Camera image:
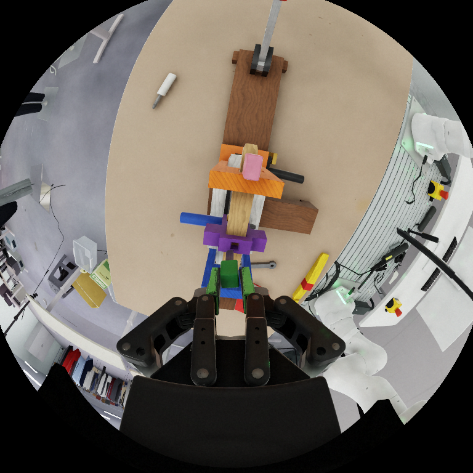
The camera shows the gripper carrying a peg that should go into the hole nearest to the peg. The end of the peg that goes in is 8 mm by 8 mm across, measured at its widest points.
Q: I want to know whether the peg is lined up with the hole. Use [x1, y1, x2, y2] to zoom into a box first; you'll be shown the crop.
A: [200, 220, 300, 320]
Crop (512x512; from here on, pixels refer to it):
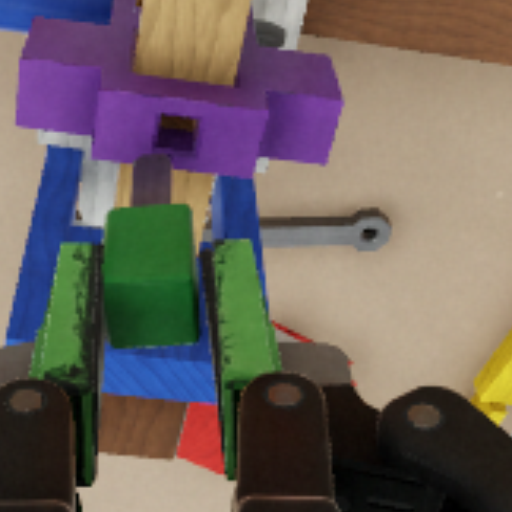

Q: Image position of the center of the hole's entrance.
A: [178, 135]

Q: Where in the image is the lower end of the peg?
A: [154, 163]

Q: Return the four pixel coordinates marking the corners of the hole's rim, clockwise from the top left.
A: [159, 114], [203, 120], [196, 156], [153, 150]

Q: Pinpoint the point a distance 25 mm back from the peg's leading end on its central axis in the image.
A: [152, 228]

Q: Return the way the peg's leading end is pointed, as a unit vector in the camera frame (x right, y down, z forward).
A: [-0.02, -0.42, 0.91]

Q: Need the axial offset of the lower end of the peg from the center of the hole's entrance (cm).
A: 0.1 cm

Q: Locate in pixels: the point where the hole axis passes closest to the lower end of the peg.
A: [178, 138]

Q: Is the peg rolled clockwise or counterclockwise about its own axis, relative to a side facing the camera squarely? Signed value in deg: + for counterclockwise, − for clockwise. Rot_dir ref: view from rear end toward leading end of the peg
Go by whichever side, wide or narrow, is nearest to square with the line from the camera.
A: 7

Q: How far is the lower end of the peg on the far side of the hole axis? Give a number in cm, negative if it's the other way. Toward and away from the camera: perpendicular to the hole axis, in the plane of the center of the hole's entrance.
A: 0.7

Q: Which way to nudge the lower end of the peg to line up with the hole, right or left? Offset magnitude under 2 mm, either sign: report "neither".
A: right

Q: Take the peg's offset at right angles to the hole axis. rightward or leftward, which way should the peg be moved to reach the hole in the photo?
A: rightward

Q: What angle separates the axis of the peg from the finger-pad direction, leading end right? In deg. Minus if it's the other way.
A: 0

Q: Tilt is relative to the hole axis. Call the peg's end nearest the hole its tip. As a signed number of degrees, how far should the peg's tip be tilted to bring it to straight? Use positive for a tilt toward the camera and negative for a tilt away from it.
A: +5°

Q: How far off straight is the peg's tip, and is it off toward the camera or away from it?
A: 5°, away from the camera

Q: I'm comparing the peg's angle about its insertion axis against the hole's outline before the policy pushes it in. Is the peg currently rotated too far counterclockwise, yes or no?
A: Yes.
